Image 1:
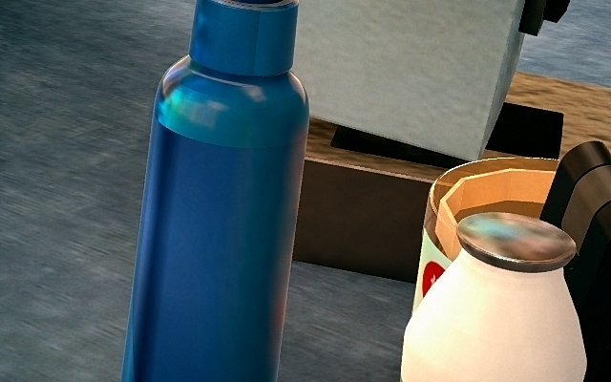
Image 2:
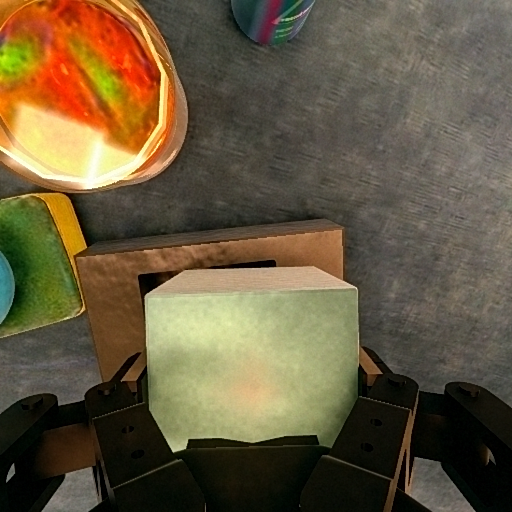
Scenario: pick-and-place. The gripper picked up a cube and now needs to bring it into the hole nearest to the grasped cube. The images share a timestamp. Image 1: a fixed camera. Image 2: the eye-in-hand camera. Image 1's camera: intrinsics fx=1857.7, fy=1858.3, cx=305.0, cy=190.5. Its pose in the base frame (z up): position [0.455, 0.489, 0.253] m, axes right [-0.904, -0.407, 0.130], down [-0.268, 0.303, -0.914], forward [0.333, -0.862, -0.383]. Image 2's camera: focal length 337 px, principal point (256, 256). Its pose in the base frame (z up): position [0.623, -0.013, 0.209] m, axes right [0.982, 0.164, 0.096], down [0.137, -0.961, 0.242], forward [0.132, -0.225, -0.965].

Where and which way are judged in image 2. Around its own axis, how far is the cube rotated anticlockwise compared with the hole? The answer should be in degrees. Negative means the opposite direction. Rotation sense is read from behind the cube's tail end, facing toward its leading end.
-4
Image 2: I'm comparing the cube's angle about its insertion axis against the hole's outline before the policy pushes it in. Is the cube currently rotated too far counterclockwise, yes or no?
No.
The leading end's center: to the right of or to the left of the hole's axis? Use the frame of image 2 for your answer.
Right
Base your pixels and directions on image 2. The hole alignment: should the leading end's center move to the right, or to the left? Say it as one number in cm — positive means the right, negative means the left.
-1.97
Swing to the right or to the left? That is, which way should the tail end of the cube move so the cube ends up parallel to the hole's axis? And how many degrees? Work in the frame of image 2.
Right, 4°
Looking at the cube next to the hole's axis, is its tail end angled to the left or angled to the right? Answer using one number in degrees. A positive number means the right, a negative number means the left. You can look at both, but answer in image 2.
-4
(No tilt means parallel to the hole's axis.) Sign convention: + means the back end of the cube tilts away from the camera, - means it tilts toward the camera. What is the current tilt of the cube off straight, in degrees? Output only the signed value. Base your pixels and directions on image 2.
-11
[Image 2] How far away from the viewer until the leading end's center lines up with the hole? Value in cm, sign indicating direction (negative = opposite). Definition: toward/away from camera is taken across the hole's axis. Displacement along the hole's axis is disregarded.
0.30
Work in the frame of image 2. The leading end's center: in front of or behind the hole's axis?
In front
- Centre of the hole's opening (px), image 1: (452, 128)
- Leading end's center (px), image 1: (401, 86)
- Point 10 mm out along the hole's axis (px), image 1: (457, 102)
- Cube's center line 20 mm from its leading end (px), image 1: (412, 37)
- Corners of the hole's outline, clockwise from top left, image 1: (361, 76), (564, 112), (555, 188), (328, 146)
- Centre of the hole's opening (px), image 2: (215, 331)
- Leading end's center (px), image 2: (250, 333)
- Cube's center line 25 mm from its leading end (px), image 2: (251, 349)
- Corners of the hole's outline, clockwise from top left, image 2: (135, 274), (275, 259), (284, 380), (158, 397)
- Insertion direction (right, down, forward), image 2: [-0.10, -0.24, 0.97]
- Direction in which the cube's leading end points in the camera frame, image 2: [-0.02, -0.05, 1.00]
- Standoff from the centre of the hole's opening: 1.28 cm
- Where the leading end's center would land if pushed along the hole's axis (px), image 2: (249, 323)
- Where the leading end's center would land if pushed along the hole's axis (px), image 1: (396, 120)
